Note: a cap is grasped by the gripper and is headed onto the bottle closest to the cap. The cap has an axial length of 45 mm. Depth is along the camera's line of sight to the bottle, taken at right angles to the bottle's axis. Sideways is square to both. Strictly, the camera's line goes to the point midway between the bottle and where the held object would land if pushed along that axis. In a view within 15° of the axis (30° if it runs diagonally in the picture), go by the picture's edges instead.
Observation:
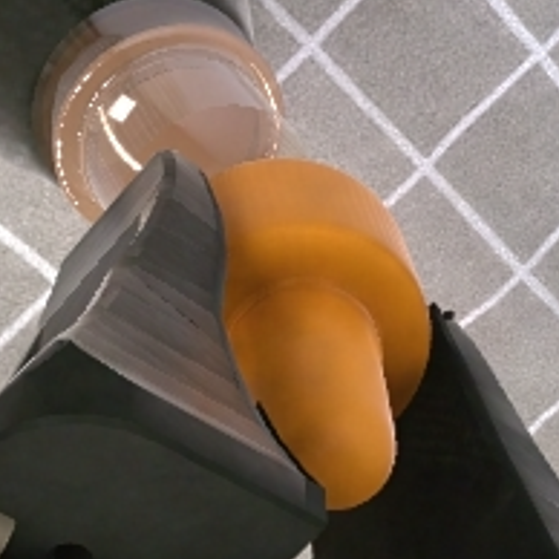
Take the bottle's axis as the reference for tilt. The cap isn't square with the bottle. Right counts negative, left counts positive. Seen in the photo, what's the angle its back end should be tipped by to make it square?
-7°
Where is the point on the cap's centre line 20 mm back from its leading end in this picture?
(302, 358)
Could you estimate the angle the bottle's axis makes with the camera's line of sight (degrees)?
33
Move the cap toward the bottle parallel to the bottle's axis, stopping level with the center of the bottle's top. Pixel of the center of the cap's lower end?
(186, 161)
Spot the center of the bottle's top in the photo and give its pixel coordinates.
(179, 146)
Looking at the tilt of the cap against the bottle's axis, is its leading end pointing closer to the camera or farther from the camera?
farther
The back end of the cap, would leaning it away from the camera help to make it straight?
Yes
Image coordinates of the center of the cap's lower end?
(274, 281)
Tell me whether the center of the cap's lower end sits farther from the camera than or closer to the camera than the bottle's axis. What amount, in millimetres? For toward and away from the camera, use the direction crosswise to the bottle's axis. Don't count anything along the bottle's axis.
2.6 mm farther
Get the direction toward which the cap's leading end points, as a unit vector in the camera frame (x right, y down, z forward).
[-0.21, -0.38, 0.90]
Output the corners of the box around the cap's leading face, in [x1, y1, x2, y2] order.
[139, 156, 405, 400]
